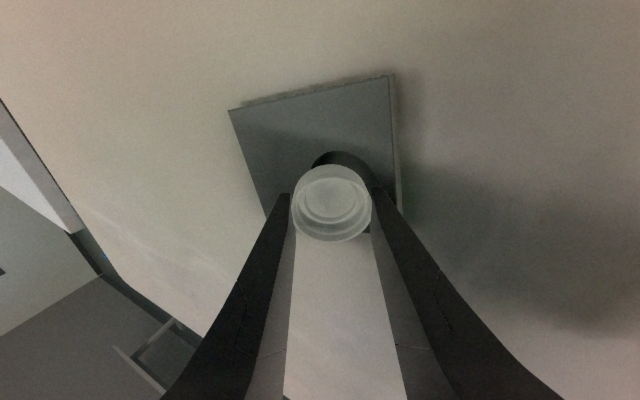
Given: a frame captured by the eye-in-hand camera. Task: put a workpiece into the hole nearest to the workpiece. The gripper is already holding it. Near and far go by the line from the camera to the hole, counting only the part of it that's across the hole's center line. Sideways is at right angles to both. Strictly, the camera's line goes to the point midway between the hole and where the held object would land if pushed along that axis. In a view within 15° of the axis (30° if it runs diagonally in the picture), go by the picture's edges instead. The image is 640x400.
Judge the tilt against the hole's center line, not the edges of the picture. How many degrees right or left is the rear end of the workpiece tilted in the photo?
24° right.
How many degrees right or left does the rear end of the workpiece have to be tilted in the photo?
24° left.
